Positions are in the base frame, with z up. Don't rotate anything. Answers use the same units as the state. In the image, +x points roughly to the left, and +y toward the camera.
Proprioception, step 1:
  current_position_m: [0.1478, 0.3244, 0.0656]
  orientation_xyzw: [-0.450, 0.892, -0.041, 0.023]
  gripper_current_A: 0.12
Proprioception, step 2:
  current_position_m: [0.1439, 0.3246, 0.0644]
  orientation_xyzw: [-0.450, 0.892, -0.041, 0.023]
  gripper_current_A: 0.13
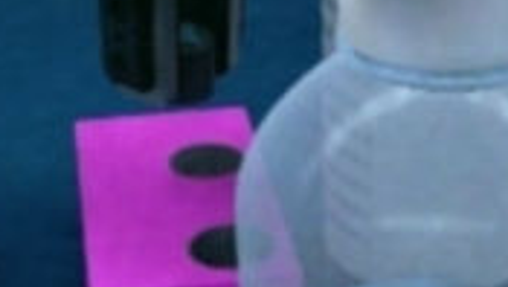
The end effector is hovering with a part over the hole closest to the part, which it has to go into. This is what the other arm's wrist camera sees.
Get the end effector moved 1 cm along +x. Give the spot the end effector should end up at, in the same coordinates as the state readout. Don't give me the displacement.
[0.1539, 0.3246, 0.0644]
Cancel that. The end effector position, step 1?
[0.1478, 0.3244, 0.0656]
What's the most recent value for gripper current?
0.13 A
